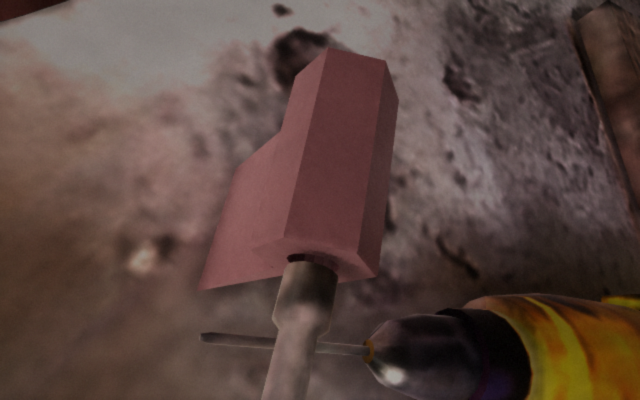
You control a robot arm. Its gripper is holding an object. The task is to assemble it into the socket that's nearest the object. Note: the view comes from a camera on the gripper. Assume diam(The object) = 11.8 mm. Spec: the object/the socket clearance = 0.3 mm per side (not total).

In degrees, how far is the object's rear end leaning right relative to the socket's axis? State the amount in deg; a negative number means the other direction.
-1

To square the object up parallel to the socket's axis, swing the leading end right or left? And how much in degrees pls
left, 1°

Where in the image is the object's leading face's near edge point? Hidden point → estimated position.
[314, 262]

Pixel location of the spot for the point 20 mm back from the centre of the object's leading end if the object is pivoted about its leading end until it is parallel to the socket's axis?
[292, 372]

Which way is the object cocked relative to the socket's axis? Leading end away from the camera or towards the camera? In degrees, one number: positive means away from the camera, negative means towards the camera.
9

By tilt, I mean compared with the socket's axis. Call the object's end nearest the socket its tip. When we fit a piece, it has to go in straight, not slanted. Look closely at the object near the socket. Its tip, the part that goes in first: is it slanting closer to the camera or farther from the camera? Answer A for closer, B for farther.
B

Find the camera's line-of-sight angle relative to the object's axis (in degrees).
66°

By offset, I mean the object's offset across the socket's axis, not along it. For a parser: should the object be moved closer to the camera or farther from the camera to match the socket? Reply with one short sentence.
It should be moved farther from the camera.

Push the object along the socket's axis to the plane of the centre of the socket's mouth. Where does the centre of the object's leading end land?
[315, 257]

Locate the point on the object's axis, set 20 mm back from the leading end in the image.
[290, 369]

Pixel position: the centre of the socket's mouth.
[313, 263]

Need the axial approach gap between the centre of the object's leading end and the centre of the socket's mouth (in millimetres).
4.0 mm

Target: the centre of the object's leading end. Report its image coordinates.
[311, 274]

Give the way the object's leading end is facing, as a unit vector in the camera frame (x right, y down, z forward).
[0.19, -0.80, 0.57]

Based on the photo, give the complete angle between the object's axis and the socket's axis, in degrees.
9°
